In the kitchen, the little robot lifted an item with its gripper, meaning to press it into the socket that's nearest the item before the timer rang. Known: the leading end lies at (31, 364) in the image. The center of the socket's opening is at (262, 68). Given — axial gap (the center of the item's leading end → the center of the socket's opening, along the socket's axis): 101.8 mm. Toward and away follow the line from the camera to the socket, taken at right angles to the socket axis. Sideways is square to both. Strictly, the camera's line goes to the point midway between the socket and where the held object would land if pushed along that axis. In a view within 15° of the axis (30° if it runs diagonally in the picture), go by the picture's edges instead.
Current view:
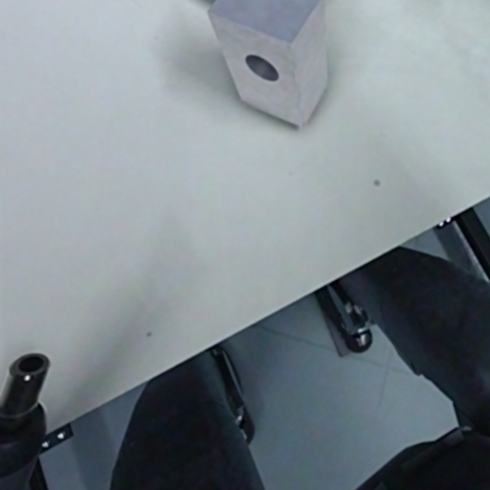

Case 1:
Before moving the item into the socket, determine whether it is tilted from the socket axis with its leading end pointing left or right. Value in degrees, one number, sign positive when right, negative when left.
-11
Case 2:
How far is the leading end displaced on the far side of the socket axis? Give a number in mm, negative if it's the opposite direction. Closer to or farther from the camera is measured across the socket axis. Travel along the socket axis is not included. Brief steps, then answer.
Leading end at (31, 364), socket at (262, 68)
Gap along the axis ≈ 101.8 mm
Pushed straight in, it lands at (251, 50)
Its miss has a component of 8.8 px to the near side
Scale that way ≈ 1.37 px/mm
Offset = 8.8 / 1.37 = 6.4 mm
Answer: -6.4
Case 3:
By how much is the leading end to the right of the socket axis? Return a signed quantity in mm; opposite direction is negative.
-6.3
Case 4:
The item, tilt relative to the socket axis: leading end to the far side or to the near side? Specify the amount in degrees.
Near side, 32°
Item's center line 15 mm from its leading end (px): (13, 414)
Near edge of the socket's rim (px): (267, 61)
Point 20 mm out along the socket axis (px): (233, 112)
